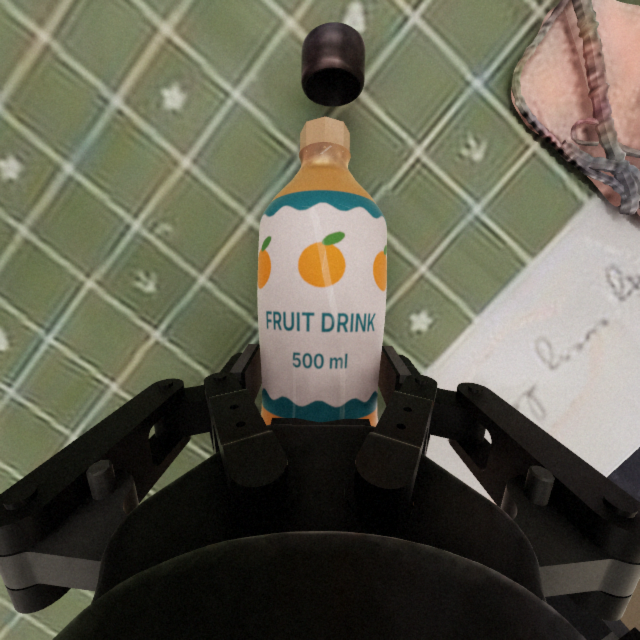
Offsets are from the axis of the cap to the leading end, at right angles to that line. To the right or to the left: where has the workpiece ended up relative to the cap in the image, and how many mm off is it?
To the left, 3 mm
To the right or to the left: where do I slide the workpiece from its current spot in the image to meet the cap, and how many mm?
To the right, 3 mm
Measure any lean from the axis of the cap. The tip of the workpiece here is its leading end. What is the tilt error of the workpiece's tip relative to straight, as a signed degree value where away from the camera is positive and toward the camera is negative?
+5°
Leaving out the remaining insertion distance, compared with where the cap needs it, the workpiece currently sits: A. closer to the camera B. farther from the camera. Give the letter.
B
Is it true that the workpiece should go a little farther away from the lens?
No
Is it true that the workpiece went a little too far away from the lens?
Yes
